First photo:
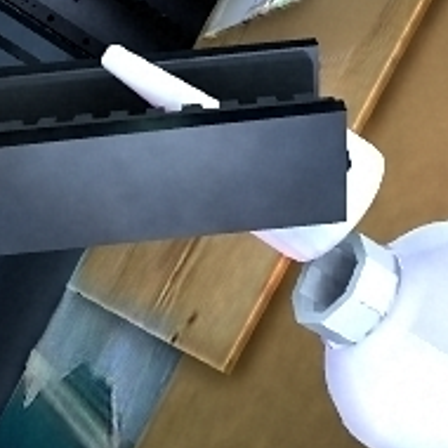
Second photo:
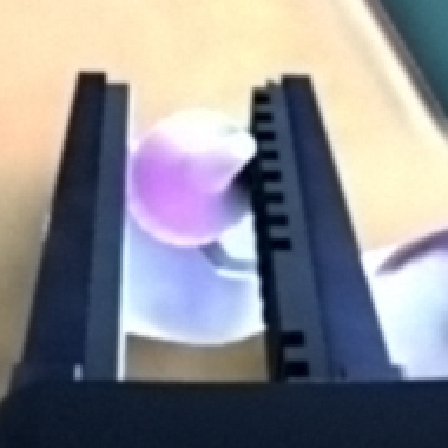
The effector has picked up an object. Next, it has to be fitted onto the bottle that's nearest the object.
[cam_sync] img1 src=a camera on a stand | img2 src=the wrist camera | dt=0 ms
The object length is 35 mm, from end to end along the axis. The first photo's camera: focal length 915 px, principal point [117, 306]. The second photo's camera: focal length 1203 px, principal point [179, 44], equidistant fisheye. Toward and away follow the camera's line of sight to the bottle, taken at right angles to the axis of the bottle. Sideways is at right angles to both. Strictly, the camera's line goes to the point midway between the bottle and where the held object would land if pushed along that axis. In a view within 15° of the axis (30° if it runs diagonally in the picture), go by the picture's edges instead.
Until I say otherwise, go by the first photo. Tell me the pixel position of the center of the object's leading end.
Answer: [338, 207]
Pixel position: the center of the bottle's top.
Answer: [327, 276]
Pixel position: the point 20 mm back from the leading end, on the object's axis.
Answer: [212, 121]
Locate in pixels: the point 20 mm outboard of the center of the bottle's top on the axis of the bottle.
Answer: [193, 195]
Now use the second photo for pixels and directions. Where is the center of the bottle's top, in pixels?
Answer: [248, 225]
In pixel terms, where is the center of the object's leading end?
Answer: [184, 183]
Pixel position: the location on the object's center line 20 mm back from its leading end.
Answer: [212, 163]
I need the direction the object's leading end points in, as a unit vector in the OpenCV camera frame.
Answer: [-0.16, 0.23, 0.96]
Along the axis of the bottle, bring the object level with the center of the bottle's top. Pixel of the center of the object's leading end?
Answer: [184, 183]
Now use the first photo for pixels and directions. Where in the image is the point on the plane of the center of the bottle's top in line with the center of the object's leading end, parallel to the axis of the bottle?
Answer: [339, 208]
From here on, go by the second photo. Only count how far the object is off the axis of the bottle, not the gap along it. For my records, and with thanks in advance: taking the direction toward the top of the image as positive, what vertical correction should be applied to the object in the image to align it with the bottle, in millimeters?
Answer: -5.4 mm
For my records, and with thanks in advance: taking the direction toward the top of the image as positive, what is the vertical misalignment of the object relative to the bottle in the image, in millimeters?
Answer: +5.4 mm
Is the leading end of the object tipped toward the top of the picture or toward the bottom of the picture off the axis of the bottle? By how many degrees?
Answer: 1° down
